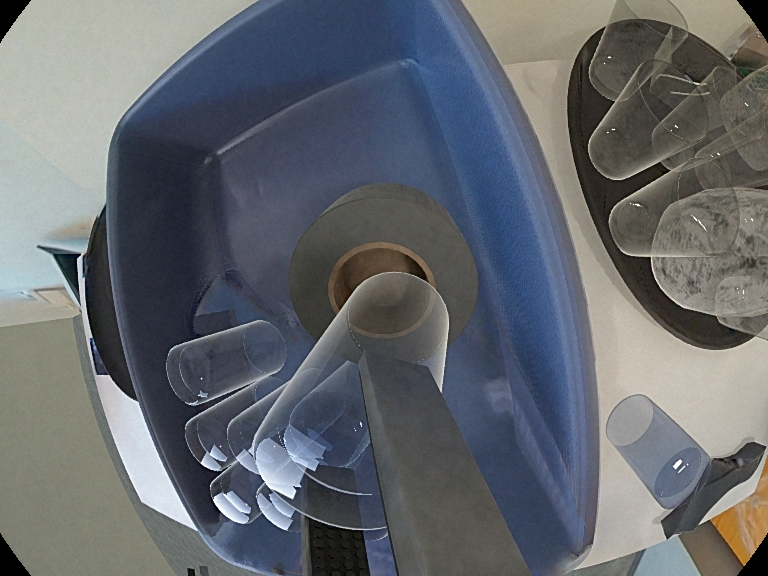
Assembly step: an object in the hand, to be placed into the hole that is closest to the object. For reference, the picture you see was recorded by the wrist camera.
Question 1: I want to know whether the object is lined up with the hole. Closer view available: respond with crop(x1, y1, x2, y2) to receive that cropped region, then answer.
crop(170, 146, 600, 576)
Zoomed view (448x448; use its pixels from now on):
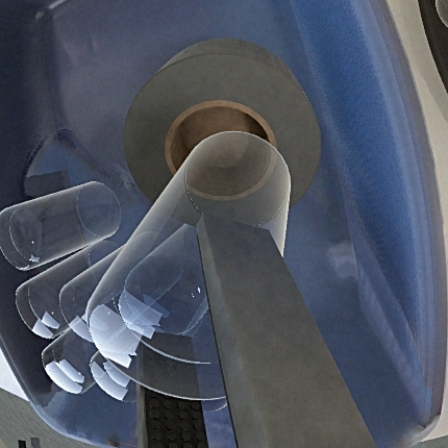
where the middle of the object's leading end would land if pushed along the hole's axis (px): (237, 164)
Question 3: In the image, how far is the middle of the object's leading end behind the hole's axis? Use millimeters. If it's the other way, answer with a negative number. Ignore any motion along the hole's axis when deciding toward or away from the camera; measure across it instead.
6.3
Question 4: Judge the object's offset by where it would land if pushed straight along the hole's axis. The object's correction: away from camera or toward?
Toward the camera.
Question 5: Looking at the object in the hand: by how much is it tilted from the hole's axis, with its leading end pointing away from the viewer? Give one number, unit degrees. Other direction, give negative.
8
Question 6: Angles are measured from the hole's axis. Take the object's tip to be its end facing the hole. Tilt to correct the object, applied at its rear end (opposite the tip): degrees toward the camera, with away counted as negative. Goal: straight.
-8°
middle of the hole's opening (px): (220, 154)
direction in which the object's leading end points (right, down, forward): [0.19, -0.30, 0.93]
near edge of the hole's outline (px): (224, 106)
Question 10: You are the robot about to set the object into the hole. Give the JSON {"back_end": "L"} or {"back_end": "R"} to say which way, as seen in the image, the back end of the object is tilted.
{"back_end": "L"}
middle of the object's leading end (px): (236, 182)
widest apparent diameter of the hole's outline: 101 px
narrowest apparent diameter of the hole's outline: 89 px
